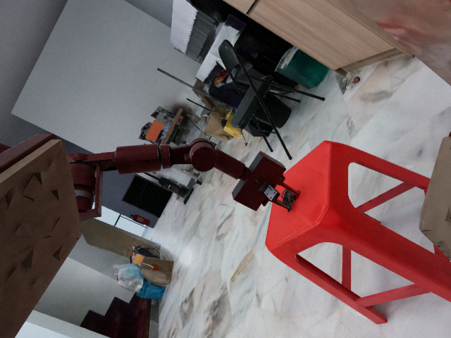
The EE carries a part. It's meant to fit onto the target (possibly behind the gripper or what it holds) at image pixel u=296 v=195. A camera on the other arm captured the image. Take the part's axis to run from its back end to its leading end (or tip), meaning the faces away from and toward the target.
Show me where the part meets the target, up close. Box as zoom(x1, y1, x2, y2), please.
zoom(200, 80, 420, 300)
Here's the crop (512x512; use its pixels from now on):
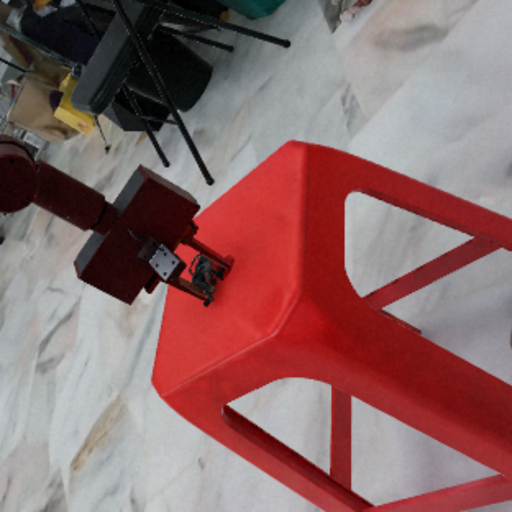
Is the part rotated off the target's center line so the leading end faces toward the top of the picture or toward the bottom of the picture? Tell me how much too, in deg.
down, 2°
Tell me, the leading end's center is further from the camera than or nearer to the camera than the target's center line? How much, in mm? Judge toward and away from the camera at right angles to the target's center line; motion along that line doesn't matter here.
Hard to tell from this view: somewhere between 9.0 mm further and 28.0 mm further. I'd look again from closer, or from another side.
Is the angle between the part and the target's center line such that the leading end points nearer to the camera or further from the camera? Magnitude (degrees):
further, 3°
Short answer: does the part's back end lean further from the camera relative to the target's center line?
no
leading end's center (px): (209, 275)
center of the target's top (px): (224, 267)
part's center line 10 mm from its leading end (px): (203, 271)
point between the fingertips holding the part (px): (214, 279)
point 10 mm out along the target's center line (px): (217, 263)
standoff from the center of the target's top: 6.1 mm
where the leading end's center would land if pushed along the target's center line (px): (213, 277)
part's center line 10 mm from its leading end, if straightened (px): (202, 271)
